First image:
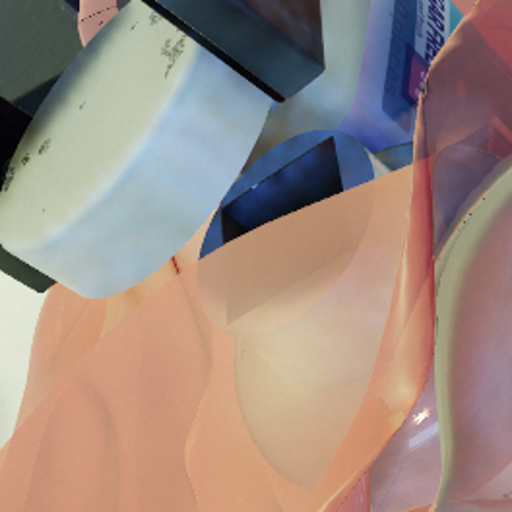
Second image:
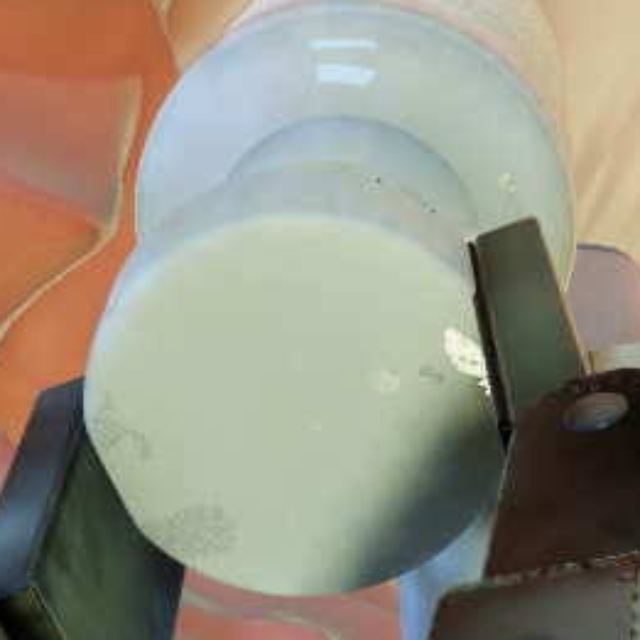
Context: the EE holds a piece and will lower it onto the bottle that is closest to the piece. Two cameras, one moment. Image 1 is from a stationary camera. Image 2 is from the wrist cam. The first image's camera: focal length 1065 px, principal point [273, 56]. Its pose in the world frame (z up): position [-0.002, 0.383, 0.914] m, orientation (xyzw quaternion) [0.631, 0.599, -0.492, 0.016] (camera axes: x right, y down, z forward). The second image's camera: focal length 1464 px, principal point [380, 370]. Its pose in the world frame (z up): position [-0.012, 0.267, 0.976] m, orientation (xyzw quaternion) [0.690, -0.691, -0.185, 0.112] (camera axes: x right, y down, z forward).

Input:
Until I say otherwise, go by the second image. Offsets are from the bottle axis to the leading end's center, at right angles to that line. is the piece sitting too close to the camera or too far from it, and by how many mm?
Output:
too close to the camera, 2 mm
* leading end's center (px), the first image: [166, 154]
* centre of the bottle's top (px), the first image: [281, 226]
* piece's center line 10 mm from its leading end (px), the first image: [103, 110]
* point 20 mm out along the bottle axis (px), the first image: [180, 148]
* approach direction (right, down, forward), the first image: [0.64, 0.57, 0.52]
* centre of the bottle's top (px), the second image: [328, 297]
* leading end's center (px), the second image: [304, 363]
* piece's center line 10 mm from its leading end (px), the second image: [301, 413]
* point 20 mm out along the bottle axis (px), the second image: [302, 372]
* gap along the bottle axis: 21 mm
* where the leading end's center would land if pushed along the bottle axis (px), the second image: [333, 284]
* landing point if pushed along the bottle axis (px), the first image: [276, 237]
